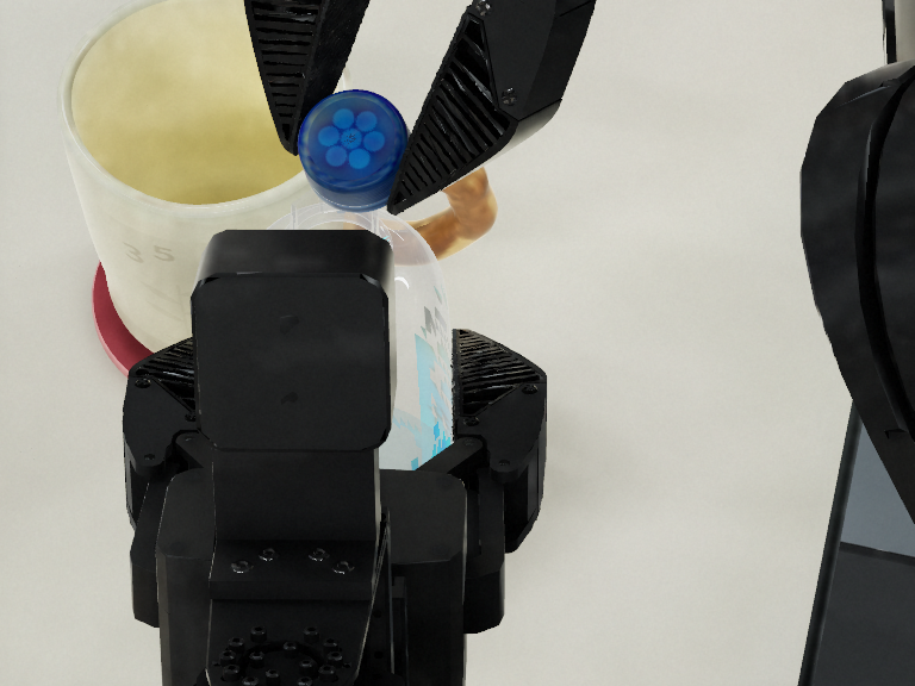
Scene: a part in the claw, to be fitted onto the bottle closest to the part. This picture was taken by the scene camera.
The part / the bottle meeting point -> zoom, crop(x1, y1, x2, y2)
crop(240, 60, 500, 320)
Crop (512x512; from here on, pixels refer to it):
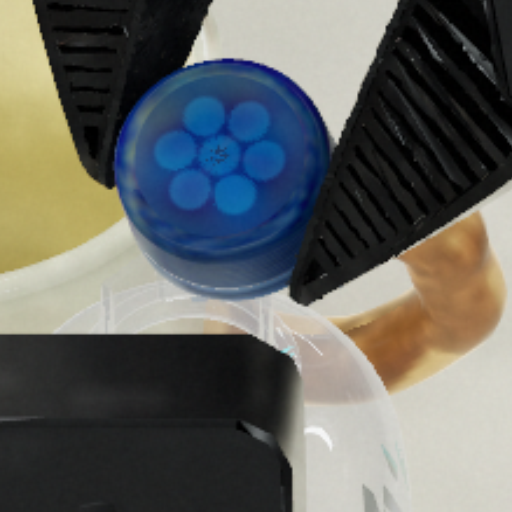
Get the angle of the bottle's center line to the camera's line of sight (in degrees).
35.7°
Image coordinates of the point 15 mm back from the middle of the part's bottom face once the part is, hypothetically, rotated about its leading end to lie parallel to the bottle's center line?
[234, 133]
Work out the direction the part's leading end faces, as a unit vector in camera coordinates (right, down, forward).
[0.13, 0.31, 0.94]
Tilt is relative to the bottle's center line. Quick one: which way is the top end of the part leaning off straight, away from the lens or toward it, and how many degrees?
Toward the lens, 14.8°
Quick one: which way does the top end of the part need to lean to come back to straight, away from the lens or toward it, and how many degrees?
Away from the lens, 14.8°
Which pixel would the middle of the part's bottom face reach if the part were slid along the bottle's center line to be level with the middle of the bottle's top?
[241, 253]
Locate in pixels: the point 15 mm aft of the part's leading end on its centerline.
[221, 159]
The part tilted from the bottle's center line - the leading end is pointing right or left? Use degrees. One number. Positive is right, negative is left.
7.8
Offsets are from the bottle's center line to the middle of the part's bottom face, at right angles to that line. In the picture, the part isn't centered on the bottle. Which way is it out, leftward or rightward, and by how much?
Rightward, 8.7 mm
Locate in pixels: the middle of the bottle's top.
[184, 313]
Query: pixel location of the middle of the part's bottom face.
[238, 198]
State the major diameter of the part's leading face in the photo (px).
222 px
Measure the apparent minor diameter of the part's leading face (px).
203 px
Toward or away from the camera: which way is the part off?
Away from the camera
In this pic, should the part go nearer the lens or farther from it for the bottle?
Nearer
